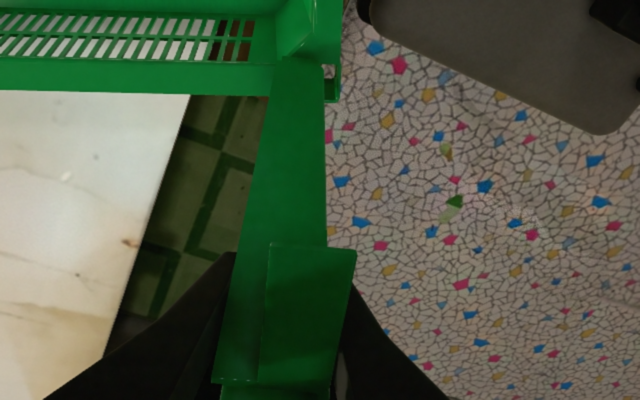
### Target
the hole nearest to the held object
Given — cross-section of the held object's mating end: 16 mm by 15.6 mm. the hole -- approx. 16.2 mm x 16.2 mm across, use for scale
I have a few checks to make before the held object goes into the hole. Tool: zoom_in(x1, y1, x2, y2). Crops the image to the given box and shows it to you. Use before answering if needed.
zoom_in(230, 0, 380, 150)
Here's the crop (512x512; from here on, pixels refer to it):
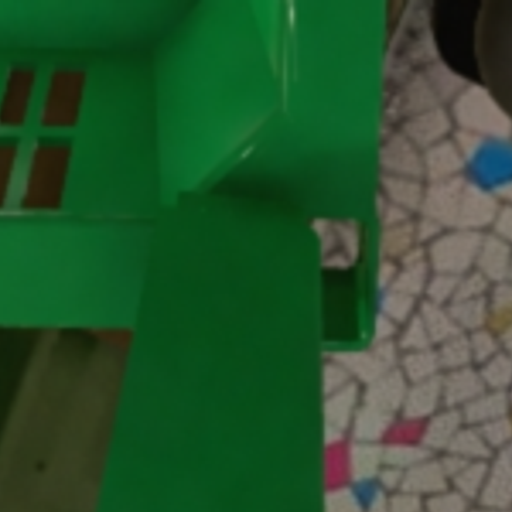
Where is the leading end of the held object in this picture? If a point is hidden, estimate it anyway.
[236, 258]
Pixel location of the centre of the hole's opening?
[302, 281]
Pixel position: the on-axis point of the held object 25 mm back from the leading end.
[229, 338]
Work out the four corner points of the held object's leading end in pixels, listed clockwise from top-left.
[179, 189], [307, 204], [292, 325], [168, 311]
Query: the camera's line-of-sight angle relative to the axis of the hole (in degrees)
21
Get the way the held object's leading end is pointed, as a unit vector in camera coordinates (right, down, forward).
[0.00, -0.55, 0.83]
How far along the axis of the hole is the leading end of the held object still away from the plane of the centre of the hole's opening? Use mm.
2 mm
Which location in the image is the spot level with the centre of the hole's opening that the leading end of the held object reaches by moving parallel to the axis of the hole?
[237, 251]
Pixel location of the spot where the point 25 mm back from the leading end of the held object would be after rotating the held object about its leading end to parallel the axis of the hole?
[231, 340]
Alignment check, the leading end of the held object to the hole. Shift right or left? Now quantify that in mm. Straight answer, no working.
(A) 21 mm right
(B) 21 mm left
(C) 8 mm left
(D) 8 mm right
D
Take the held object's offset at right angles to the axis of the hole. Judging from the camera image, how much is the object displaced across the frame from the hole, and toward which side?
8 mm toward the left
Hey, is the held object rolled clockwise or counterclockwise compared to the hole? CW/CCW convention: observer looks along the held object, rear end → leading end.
clockwise
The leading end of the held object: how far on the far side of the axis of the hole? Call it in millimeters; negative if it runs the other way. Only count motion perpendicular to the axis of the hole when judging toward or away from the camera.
-4
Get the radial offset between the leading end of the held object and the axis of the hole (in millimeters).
9
